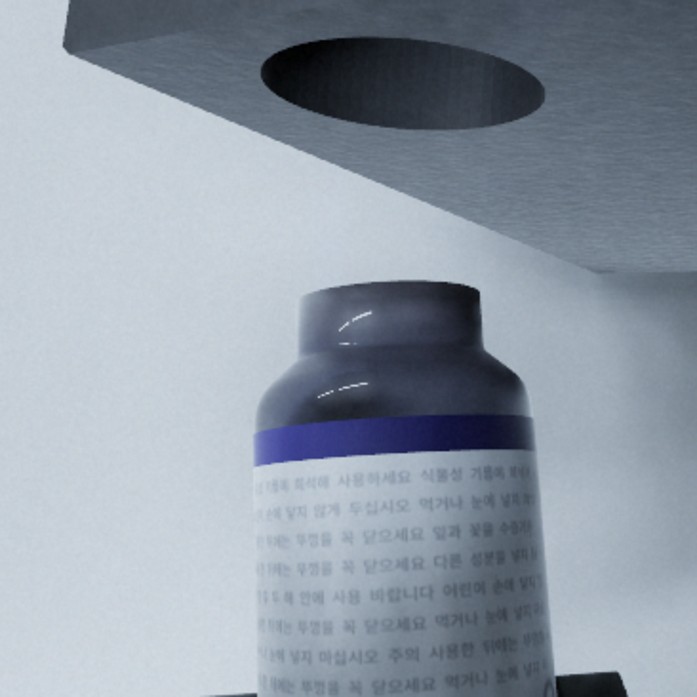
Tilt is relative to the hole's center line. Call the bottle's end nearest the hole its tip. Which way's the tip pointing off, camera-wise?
Away from the camera.

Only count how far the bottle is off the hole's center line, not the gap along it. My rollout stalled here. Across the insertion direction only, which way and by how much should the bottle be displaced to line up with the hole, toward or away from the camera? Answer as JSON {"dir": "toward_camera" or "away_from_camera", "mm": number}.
{"dir": "toward_camera", "mm": 4}

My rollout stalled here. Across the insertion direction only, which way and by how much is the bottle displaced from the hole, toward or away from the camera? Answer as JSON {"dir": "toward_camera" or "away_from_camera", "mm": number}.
{"dir": "away_from_camera", "mm": 4}

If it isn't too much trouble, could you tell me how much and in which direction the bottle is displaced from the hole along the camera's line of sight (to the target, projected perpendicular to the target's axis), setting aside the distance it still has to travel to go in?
4 mm away from the camera

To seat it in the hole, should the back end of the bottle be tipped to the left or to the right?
left

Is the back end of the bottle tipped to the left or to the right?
right
